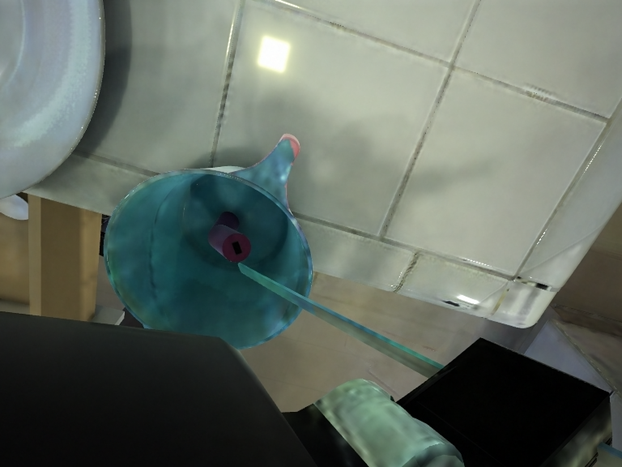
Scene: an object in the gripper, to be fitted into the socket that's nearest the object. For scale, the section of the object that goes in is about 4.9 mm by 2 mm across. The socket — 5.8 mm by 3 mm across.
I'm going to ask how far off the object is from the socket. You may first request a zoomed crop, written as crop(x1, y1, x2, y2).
crop(190, 200, 290, 300)
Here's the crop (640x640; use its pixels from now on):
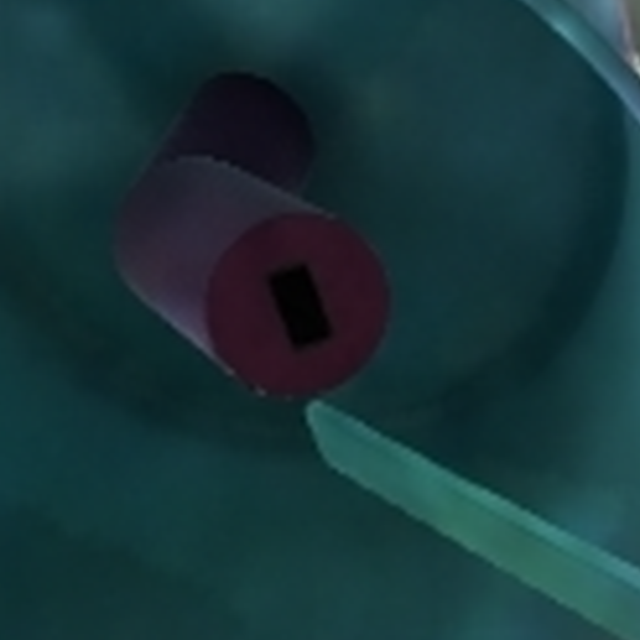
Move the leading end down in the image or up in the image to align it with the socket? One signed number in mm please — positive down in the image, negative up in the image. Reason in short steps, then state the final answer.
Leading end at (321,431), socket at (300,306)
Gap along the axis ≈ 7.8 mm
Pushed straight in, it lands at (292,408)
Its miss has a component of 100.7 px down in the image
Scale that way ≈ 13.27 px/mm
Offset = 100.7 / 13.27 = 7.6 mm
=> -7.6
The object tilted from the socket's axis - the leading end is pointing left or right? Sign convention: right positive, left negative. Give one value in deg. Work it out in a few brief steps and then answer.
Leading end at (321,431)
30 mm back along its center line: (503,523)
If it were straight, that would be at (454,539)
The difference has a component of 50.3 px right
At about 15.96 px/mm, that's 50.3 / 15.96 = 3.2 mm
Its back end leans asin(3.2 / 30) = 6° that way, so its leading end points left
=> -6
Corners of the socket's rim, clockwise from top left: (267,278), (305,262), (332,334), (295,350)
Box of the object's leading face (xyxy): [302, 398, 338, 463]
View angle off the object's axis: 24 degrees
